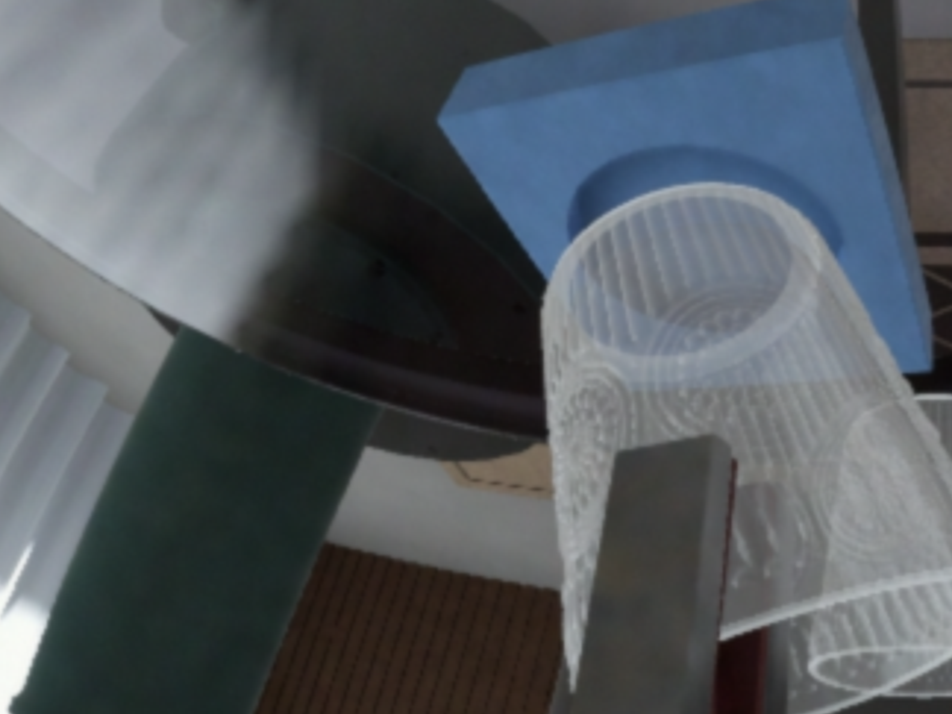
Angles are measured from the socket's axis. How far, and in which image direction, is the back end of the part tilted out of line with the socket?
21.6° to the right
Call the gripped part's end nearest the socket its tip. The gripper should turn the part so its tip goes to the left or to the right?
So the tip goes to the right.
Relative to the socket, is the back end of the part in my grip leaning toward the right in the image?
Yes
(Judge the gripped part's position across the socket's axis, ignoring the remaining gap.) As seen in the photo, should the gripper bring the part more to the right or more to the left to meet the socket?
It should bring it more to the right.
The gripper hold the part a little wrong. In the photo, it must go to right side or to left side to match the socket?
Right side
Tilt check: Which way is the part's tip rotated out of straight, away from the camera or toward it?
The tip is rotated 7.8° away from the camera.
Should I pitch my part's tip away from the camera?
No.
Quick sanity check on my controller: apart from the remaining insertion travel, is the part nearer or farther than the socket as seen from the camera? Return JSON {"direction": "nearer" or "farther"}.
{"direction": "nearer"}
